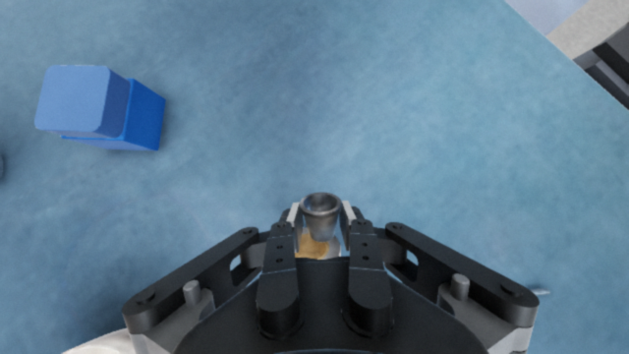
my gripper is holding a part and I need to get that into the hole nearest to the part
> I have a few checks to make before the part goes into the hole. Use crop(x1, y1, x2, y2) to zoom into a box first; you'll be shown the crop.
crop(260, 170, 370, 280)
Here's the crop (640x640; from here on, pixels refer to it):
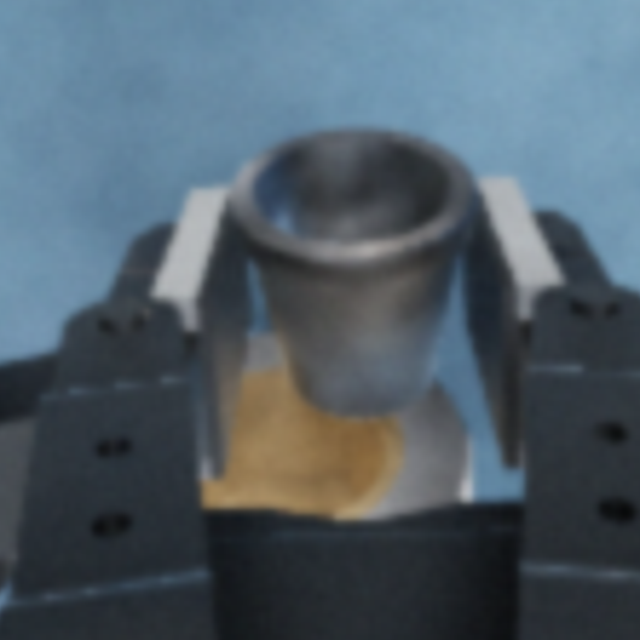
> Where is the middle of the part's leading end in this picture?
(360, 373)
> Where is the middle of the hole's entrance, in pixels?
(282, 446)
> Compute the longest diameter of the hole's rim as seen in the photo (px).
211 px
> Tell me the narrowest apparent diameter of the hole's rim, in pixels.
152 px
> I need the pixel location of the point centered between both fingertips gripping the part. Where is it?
(356, 266)
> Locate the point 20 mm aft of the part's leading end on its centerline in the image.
(355, 256)
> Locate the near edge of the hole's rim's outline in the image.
(284, 529)
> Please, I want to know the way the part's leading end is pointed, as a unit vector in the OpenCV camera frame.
[0.05, 0.91, 0.41]
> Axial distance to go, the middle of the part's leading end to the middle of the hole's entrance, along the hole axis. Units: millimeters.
2.5 mm
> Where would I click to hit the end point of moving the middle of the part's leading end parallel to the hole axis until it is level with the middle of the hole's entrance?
(361, 387)
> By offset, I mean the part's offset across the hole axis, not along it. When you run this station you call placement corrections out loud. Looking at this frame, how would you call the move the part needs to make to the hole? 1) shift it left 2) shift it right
1
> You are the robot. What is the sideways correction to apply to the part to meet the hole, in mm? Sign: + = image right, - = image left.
-11.4 mm
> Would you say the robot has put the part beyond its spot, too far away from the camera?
Yes
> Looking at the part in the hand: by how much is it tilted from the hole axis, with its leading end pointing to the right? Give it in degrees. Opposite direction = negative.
-1
